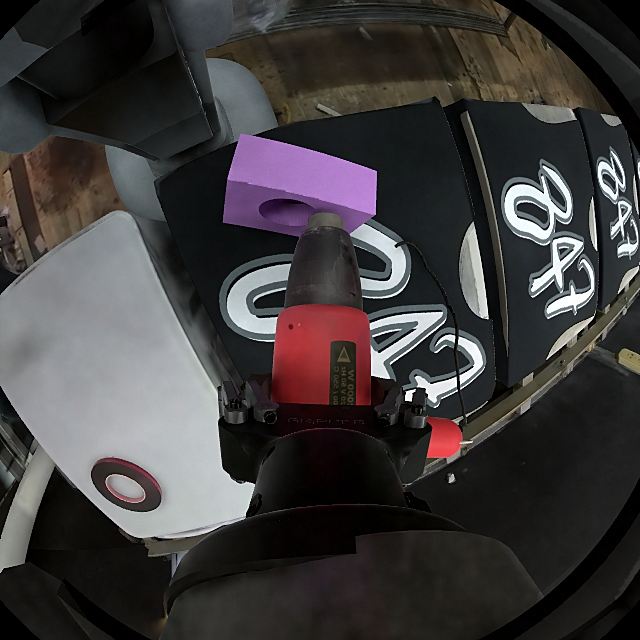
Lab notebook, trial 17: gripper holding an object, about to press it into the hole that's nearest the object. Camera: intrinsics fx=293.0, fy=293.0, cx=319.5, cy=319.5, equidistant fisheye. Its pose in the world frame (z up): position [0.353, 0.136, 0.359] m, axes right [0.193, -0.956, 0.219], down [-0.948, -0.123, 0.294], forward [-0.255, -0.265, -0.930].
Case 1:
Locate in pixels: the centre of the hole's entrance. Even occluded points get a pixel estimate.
(288, 213)
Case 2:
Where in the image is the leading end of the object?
(325, 221)
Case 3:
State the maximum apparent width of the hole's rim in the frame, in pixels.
60
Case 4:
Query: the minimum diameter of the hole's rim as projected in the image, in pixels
26
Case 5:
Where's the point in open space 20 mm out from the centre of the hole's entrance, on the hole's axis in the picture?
(285, 233)
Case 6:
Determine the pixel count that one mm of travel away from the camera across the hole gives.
0.5
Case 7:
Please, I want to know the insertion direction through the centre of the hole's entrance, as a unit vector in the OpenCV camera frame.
[0.10, -0.99, 0.11]
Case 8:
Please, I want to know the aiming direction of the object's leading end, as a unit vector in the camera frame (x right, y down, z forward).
[0.03, -0.98, 0.19]
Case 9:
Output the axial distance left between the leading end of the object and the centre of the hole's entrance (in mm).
5.5
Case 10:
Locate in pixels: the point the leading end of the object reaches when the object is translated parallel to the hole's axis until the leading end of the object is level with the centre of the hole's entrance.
(326, 215)
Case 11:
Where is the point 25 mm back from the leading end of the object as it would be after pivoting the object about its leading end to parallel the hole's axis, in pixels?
(323, 248)
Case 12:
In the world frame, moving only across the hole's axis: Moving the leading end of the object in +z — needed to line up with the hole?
no
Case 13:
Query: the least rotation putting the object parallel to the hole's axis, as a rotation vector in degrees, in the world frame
[-1, -5, -2]
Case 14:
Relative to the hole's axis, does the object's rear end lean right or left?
right
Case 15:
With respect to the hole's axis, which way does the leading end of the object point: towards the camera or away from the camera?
away
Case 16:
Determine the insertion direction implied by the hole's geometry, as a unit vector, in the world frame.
[0.93, 0.00, -0.37]
